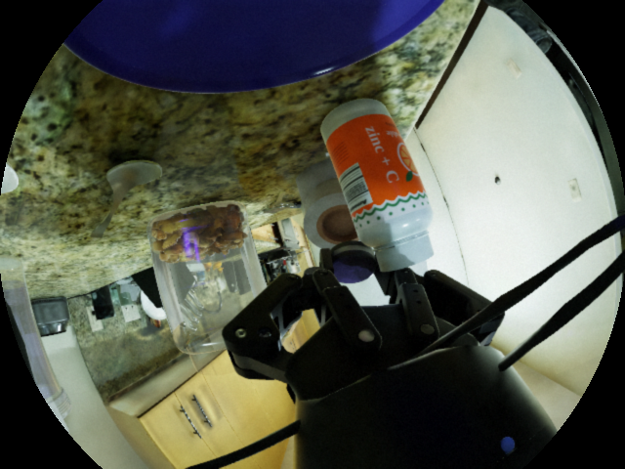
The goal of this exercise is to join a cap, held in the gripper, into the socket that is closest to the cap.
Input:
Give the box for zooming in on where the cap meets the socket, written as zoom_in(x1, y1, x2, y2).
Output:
zoom_in(280, 190, 390, 300)
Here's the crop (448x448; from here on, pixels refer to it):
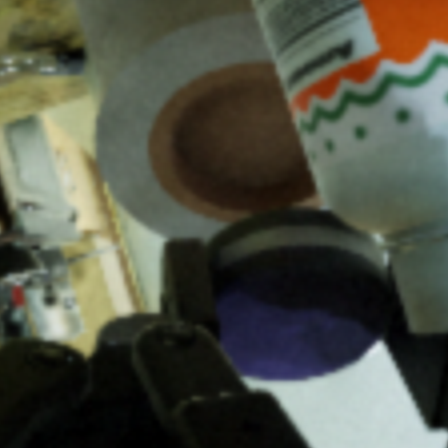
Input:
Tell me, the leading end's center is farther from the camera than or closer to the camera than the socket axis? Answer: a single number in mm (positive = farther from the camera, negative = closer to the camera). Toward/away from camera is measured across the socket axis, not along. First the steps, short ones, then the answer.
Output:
Leading end at [288, 272], socket at [258, 149]
Gap along the axis ≈ 31.7 mm
Pushed straight in, it lands at [276, 166]
Its miss has a component of 18.9 px farther from the camera
Scale that way ≈ 3.22 px/mm
Offset = 18.9 / 3.22 = 5.9 mm
Final answer: 5.9
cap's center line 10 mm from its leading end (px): [293, 311]
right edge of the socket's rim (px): [348, 139]
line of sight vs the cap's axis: 51°
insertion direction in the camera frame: [0.03, -0.70, 0.72]
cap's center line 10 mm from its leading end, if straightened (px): [292, 311]
